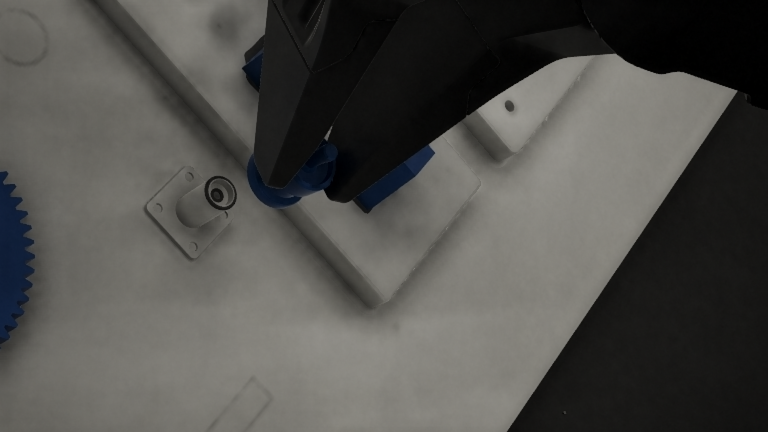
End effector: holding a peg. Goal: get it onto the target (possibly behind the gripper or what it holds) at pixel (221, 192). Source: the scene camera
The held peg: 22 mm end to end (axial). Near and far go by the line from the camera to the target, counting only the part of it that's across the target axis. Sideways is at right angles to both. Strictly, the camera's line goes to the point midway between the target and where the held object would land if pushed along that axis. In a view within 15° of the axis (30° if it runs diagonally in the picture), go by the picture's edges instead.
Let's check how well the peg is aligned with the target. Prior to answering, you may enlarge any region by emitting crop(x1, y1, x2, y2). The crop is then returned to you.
crop(200, 70, 390, 260)
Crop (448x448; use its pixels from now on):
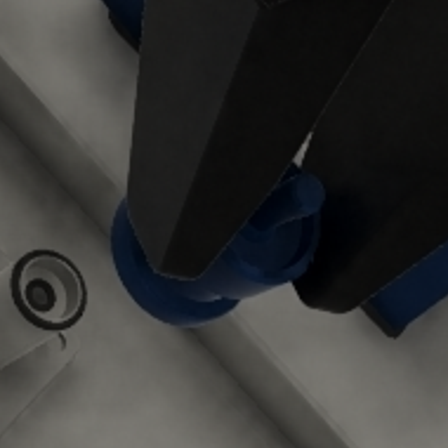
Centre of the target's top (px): (51, 288)
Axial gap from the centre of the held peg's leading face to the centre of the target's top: 24.9 mm
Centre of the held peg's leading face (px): (173, 253)
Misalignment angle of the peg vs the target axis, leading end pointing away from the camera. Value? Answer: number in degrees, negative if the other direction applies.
-1
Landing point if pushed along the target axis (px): (47, 329)
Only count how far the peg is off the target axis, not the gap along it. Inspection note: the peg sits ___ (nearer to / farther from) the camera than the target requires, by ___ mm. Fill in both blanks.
Nearer to, 2.9 mm
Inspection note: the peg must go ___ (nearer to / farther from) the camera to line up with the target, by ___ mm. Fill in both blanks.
Farther from, 2.9 mm
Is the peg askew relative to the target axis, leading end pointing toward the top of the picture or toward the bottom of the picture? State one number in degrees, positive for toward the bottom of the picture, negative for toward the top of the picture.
-4
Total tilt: 4°
